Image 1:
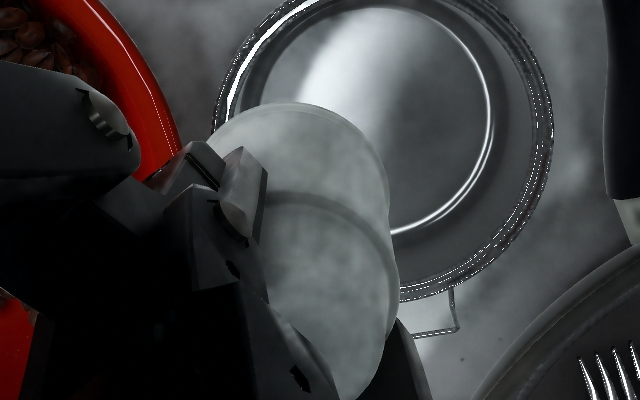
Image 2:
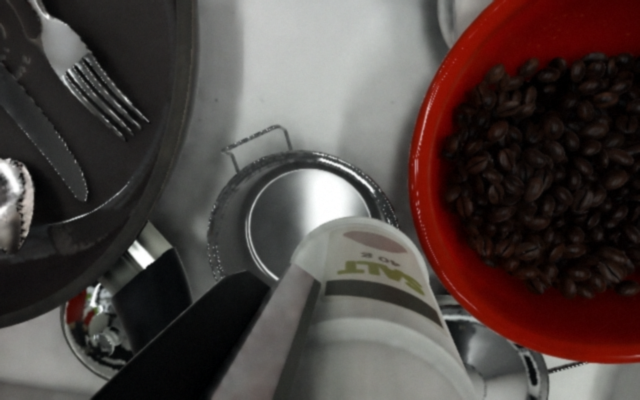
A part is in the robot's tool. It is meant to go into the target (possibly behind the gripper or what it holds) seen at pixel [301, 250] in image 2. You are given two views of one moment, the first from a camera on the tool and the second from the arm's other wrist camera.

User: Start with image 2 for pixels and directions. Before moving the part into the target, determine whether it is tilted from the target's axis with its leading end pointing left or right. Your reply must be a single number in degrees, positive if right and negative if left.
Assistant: +1
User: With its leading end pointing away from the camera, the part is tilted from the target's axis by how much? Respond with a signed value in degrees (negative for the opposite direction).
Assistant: 0
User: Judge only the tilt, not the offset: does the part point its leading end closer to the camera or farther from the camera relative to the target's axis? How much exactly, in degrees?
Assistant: 0°
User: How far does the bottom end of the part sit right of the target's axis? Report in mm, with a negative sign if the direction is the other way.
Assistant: +24.0
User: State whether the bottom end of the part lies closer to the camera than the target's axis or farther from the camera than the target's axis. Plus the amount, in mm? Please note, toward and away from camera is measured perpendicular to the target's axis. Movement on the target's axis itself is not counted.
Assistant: Closer, 11.2 mm
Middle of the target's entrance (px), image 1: [383, 149]
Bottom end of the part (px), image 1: [288, 200]
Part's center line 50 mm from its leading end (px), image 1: [287, 295]
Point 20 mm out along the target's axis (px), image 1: [390, 167]
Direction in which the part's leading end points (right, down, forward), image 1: [-0.04, -0.32, 0.95]
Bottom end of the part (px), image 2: [355, 283]
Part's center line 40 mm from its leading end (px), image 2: [358, 374]
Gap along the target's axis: 46.8 mm
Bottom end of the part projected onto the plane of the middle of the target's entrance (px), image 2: [352, 239]
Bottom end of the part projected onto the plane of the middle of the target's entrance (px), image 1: [291, 150]
